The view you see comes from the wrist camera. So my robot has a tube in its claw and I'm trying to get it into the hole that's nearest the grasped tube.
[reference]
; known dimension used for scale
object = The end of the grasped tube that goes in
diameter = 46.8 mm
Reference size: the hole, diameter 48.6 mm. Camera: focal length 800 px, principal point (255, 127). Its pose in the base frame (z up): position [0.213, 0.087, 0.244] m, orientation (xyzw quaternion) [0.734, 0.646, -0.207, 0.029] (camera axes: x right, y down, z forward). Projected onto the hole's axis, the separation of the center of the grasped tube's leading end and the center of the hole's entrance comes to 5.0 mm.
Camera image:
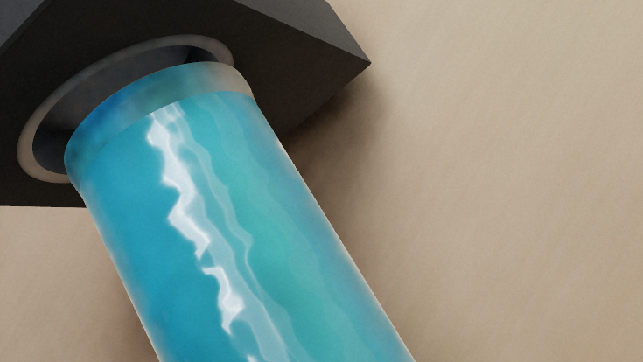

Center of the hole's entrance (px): (131, 114)
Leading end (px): (155, 122)
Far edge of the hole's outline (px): (152, 150)
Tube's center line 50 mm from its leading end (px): (256, 307)
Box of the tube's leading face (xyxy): [61, 56, 241, 180]
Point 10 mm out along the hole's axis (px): (149, 147)
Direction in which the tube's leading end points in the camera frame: [-0.48, -0.78, 0.40]
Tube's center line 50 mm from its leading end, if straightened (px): (259, 306)
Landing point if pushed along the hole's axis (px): (146, 105)
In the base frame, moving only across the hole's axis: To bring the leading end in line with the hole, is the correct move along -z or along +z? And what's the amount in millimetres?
+z, 1 mm
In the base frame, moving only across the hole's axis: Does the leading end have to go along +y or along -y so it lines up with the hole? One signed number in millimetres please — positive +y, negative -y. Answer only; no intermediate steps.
-3
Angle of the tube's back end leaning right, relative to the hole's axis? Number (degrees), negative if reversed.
-1
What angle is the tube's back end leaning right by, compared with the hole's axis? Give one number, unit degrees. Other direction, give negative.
-1
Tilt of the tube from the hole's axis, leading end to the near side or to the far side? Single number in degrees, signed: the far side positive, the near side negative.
1
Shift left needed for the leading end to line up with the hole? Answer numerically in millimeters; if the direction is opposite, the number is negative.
4
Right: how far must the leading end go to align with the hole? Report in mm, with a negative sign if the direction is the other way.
-4
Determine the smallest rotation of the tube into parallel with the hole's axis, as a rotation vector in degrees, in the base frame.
[-1, 1, 0]
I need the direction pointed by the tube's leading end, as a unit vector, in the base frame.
[-0.90, -0.44, -0.03]
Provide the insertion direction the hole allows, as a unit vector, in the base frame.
[-0.89, -0.45, 0.00]
